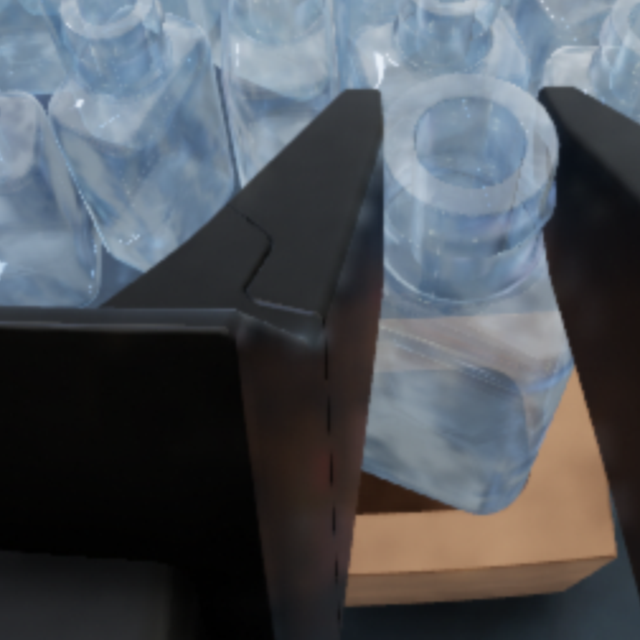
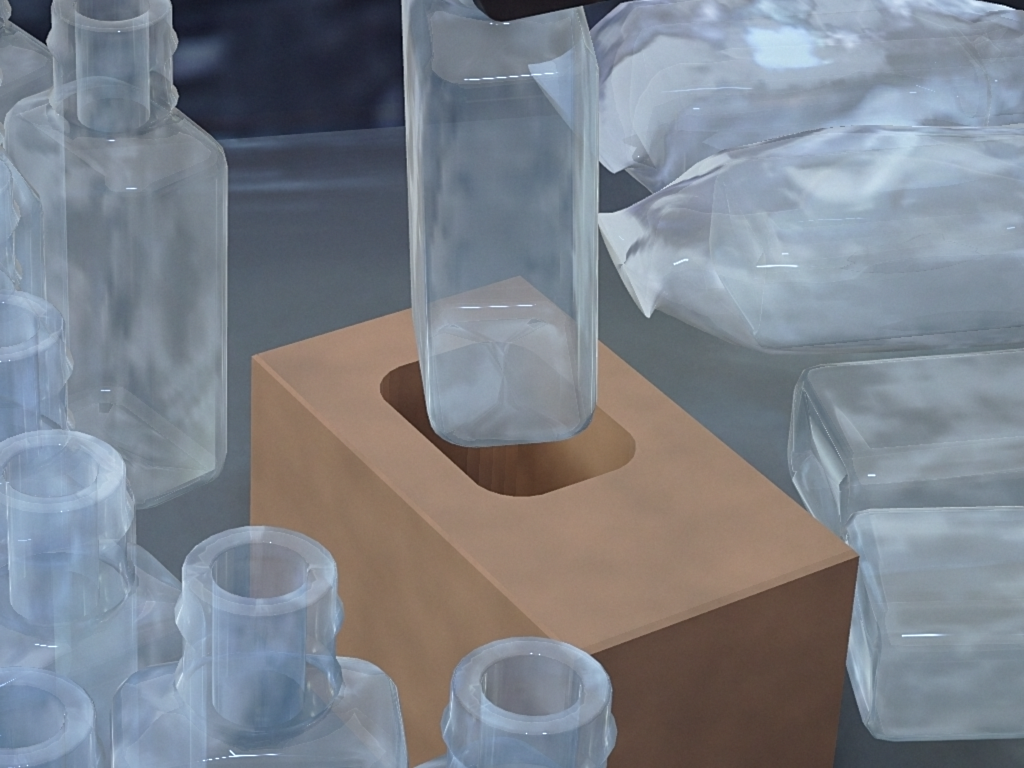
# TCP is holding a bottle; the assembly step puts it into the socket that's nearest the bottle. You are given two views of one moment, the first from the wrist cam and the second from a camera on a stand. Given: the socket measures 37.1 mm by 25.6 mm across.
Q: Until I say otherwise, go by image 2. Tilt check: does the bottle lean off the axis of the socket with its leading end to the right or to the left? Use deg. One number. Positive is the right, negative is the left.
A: +3

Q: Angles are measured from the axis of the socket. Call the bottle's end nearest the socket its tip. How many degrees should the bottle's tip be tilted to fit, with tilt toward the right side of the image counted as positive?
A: -3°

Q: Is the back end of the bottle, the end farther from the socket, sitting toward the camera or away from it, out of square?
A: Toward the camera

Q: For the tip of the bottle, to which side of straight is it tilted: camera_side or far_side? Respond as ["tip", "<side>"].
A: ["tip", "far_side"]

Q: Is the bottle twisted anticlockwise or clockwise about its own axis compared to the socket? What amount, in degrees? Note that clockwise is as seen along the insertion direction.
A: clockwise, 27°

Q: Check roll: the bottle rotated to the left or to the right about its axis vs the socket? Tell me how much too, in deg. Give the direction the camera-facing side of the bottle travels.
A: left, 27°

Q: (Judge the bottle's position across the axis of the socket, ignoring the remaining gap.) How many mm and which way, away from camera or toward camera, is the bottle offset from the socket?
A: 1.4 mm away from the camera.

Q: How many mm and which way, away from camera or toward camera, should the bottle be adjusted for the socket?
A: 1.4 mm toward the camera.

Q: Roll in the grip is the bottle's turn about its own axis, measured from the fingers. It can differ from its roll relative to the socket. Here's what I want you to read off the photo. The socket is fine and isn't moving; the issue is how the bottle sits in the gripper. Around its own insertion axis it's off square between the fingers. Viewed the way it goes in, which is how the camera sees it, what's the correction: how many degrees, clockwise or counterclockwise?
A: 25 degrees counterclockwise

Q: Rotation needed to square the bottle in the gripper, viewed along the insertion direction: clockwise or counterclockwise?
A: Counterclockwise

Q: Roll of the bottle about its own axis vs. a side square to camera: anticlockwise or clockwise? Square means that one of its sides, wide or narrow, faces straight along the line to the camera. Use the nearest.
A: anticlockwise
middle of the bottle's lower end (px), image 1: (432, 432)
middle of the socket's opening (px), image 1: (420, 439)
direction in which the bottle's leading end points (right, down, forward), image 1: [0.00, 0.64, 0.77]
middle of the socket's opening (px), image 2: (506, 416)
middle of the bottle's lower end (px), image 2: (503, 379)
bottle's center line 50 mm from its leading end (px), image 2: (499, 73)
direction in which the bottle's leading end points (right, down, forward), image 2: [0.01, 0.81, 0.59]
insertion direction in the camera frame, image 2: [-0.05, 0.84, 0.54]
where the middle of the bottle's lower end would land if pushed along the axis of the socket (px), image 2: (501, 410)
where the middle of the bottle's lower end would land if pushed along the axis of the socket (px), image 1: (430, 440)
